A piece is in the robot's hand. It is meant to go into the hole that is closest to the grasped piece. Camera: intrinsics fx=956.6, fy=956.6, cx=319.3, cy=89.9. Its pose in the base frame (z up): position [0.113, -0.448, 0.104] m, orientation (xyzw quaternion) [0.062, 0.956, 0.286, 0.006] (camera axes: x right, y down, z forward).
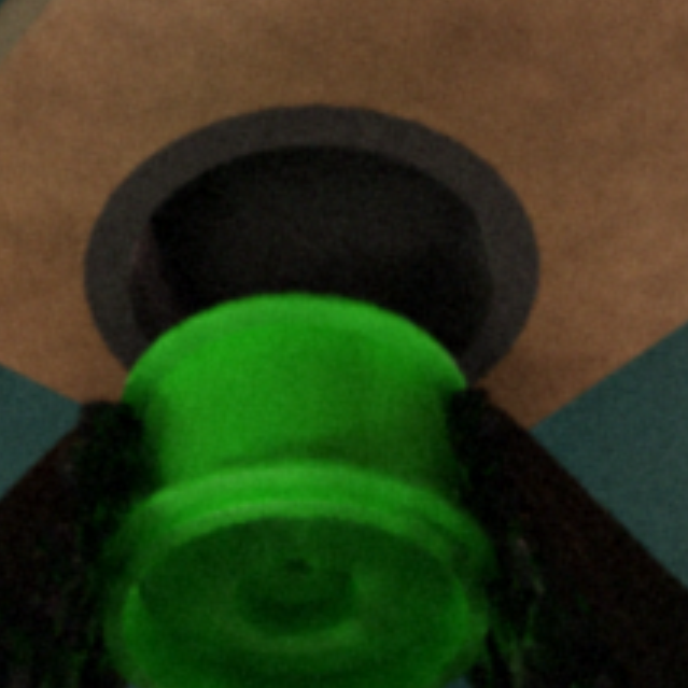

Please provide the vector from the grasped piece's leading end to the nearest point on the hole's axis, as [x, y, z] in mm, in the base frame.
[-3.2, -10.4, 0.0]
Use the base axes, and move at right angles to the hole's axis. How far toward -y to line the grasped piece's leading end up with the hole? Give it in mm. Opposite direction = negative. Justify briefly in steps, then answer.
Move to the right ≈ 1.9 mm, along [-0.99, 0.12, 0.00]
Move further from the camera ≈ -10.7 mm, along [0.12, 0.99, 0.00]
y: 1.9 × 0.12 + -10.7 × 0.99 = -10.4 mm
So: 10.4
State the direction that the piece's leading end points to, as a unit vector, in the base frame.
[0.01, 0.07, -1.00]
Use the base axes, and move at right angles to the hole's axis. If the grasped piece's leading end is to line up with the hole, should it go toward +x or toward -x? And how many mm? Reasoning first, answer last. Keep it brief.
Move to the right ≈ 1.9 mm, along [-0.99, 0.12, 0.00]
Move further from the camera ≈ -10.7 mm, along [0.12, 0.99, 0.00]
x: 1.9 × -0.99 + -10.7 × 0.12 = -3.2 mm
So: 3.2 mm -x
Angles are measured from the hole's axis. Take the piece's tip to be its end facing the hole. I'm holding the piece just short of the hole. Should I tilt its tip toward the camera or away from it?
Toward the camera.
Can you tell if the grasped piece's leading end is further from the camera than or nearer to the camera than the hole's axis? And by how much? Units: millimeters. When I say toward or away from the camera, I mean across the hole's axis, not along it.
10.7 mm further
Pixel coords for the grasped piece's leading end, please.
[295, 414]
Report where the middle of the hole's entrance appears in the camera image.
[312, 292]
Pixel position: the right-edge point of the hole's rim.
[495, 289]
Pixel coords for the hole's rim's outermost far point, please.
[313, 412]
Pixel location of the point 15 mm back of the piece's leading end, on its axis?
[296, 552]
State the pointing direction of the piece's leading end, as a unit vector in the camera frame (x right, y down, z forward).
[-0.03, -0.49, 0.87]
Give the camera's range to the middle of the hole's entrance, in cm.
9.6 cm
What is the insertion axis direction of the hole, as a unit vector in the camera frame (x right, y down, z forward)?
[-0.02, -0.55, 0.84]
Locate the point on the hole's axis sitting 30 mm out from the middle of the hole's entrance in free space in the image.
[320, 592]
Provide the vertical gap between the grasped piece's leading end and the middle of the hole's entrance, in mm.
6.1
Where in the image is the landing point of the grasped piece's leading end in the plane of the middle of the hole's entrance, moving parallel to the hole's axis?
[295, 366]
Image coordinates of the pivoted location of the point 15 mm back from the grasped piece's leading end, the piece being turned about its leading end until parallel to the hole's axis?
[296, 559]
